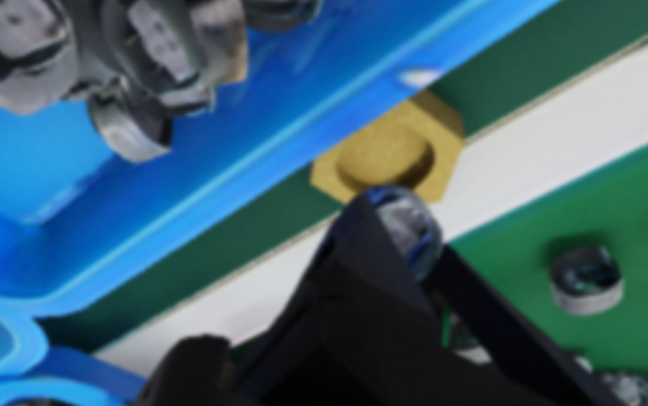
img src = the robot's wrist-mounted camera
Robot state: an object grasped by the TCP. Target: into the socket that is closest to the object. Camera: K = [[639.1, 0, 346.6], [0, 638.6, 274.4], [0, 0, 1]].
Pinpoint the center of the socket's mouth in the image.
(384, 164)
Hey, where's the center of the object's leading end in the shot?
(383, 231)
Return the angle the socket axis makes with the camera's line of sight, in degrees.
42°
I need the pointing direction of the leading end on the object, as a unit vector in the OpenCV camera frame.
[-0.14, -0.49, 0.86]
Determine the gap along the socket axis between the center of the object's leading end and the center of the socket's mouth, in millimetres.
38 mm
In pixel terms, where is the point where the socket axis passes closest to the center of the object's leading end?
(386, 253)
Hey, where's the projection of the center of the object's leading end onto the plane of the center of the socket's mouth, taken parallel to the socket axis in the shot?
(382, 141)
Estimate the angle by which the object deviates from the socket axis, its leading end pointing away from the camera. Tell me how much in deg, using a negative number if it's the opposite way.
+21
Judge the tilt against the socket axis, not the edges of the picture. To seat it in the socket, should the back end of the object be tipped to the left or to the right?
left
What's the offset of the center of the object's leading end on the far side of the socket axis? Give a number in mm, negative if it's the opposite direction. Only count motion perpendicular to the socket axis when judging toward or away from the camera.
-9
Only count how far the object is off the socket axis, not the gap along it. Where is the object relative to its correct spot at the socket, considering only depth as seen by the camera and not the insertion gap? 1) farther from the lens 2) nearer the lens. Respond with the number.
2
